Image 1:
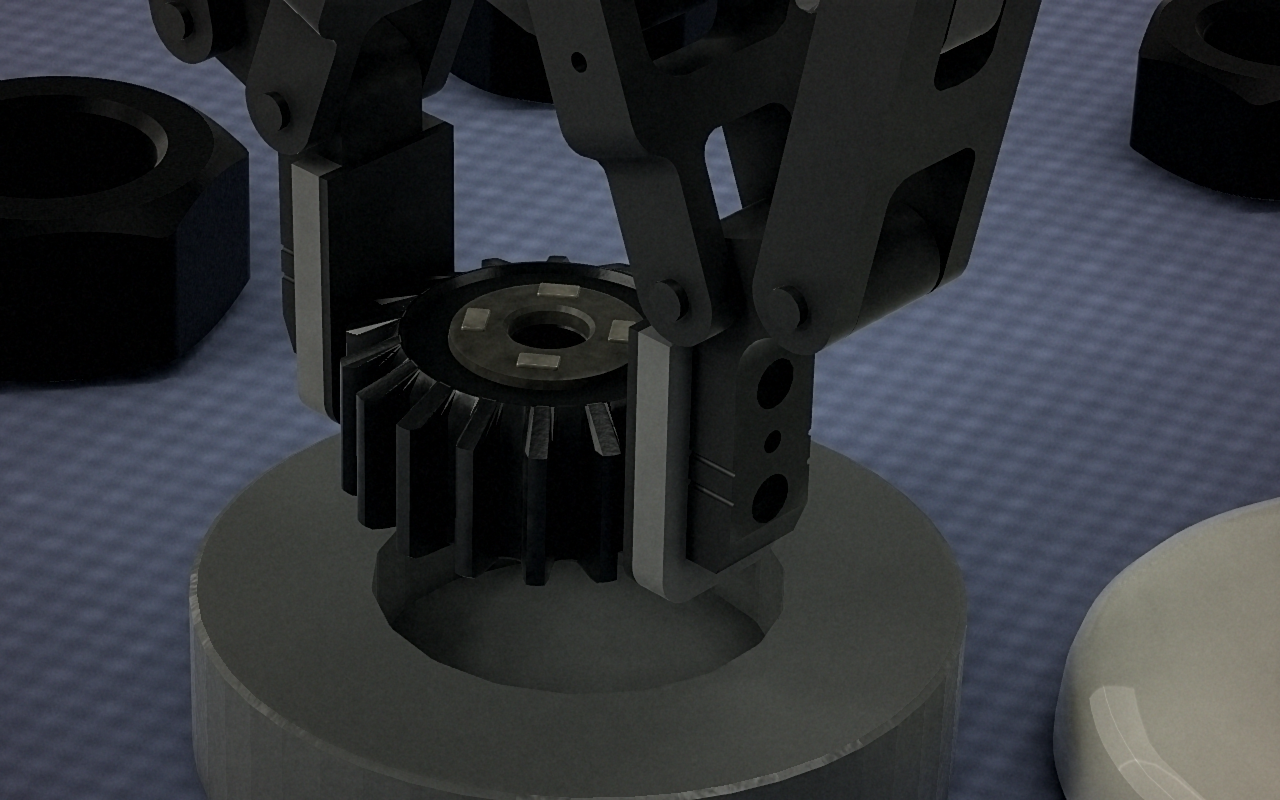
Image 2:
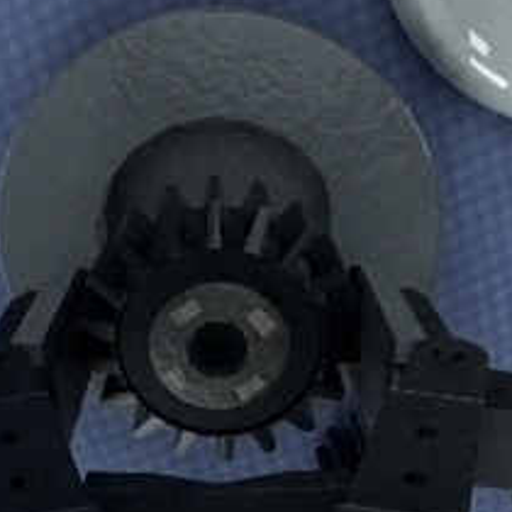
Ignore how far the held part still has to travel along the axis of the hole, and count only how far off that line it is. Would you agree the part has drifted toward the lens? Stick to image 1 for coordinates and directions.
Yes
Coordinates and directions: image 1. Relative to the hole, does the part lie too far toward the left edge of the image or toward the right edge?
It lies too far toward the left edge.
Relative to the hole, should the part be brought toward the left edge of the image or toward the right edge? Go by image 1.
It should be brought toward the right edge.
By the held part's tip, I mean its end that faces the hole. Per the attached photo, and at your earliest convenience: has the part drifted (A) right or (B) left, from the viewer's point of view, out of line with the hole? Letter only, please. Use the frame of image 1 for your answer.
B
